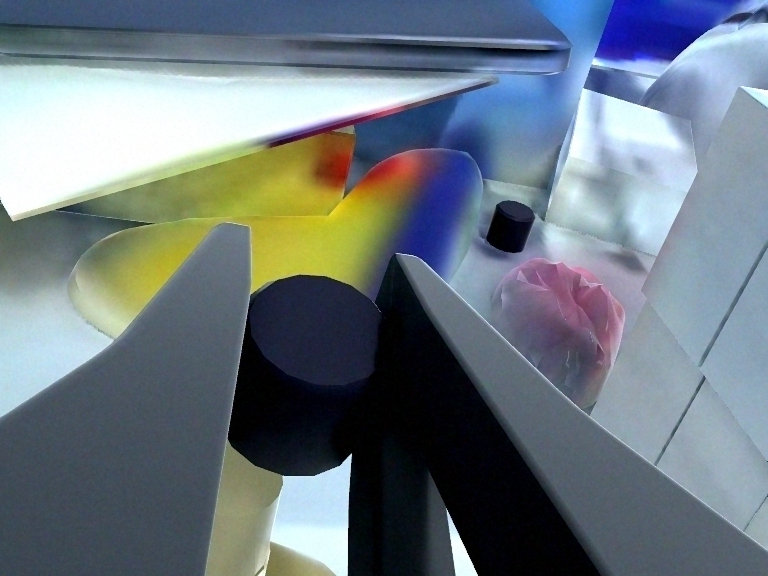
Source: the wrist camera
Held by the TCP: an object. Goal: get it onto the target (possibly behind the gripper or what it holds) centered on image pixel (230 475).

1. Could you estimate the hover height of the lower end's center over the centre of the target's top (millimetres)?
11
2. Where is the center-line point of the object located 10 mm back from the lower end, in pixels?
[311, 354]
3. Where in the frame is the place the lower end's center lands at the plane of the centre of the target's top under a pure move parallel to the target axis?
[274, 487]
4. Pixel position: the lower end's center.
[290, 414]
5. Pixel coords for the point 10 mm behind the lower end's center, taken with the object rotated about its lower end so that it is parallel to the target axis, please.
[307, 337]
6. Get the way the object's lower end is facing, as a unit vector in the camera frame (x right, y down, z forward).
[-0.27, 0.67, 0.69]
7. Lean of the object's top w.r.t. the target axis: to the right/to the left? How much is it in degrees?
4° right
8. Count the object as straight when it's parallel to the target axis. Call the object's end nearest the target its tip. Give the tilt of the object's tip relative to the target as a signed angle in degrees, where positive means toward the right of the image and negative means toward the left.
-4°
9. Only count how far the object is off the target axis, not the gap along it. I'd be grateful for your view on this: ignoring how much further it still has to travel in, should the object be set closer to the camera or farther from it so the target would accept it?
farther
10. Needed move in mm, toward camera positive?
-1 mm
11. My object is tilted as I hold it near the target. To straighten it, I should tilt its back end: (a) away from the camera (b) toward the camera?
a
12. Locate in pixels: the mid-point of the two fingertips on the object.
[308, 286]
